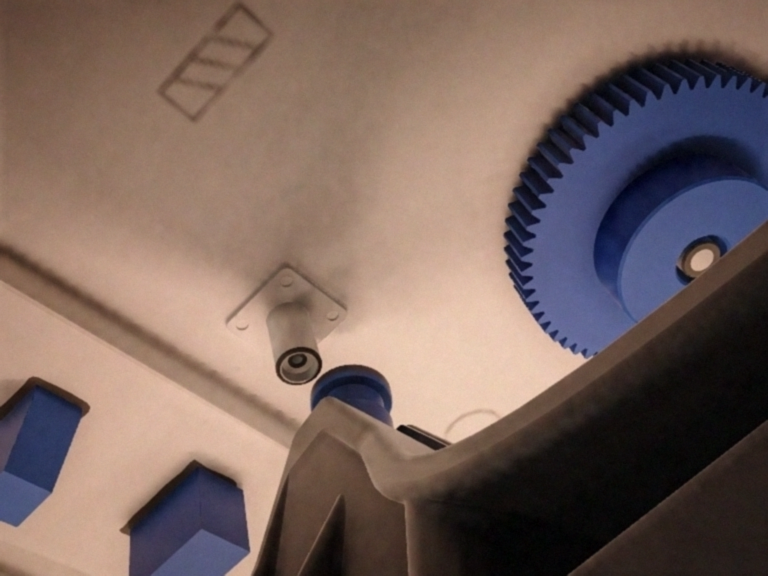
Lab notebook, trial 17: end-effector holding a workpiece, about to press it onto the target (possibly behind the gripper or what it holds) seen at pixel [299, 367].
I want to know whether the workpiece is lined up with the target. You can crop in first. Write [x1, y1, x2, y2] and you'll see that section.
[240, 250, 490, 500]
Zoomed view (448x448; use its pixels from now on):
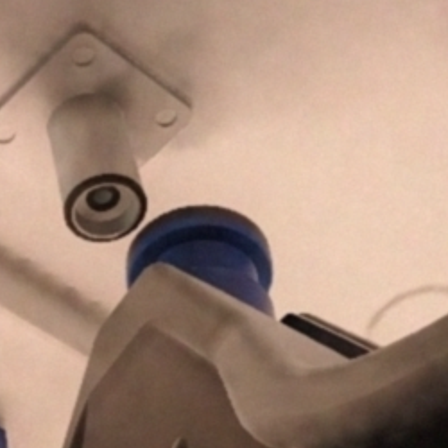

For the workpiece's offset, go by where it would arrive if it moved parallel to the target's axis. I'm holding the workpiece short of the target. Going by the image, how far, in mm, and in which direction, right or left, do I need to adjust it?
7.5 mm, left

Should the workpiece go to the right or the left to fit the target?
It should go to the left.

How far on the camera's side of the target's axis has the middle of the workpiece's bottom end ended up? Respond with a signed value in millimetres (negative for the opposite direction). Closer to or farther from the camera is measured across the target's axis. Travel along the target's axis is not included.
-7.0

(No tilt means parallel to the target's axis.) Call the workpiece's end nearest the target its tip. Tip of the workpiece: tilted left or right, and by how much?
Right by 7°

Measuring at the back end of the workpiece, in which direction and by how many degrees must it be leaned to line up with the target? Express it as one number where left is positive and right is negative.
-7°
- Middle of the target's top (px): [106, 211]
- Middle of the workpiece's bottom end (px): [198, 259]
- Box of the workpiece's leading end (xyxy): [125, 201, 269, 314]
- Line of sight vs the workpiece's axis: 40 degrees
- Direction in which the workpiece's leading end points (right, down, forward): [-0.11, -0.53, 0.84]
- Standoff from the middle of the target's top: 2.8 mm
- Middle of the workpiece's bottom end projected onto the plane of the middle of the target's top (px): [192, 242]
